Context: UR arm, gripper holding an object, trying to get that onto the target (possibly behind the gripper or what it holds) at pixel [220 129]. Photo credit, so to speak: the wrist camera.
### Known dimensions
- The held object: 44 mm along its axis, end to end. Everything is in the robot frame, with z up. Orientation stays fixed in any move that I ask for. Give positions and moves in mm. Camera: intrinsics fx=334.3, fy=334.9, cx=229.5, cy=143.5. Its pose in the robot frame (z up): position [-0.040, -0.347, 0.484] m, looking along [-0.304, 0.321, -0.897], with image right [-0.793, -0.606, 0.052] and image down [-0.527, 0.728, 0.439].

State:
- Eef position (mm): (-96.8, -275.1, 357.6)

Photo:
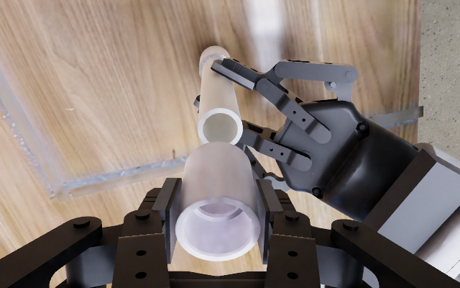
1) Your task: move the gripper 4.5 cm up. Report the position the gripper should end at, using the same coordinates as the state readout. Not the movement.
(-96.8, -275.1, 402.6)
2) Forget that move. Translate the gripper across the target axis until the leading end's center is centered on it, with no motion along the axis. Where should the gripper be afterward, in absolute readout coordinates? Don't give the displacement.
(-93.8, -282.4, 357.6)
